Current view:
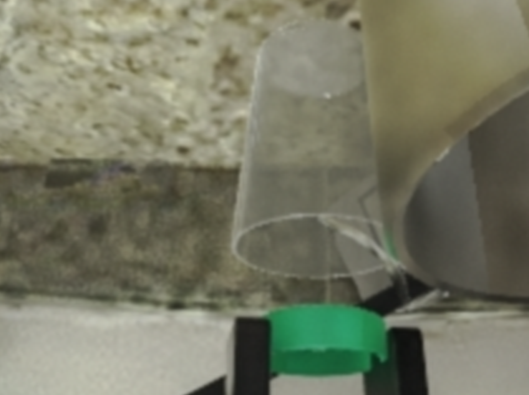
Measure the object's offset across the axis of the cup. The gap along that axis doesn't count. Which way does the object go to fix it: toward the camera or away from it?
Away from the camera, 31.0 mm.
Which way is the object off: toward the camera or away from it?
Toward the camera, 31.0 mm.
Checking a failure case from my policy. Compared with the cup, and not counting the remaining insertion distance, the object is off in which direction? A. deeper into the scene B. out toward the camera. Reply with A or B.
B
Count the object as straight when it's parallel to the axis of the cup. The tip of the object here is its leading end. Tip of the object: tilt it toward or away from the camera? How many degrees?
Toward, 4°
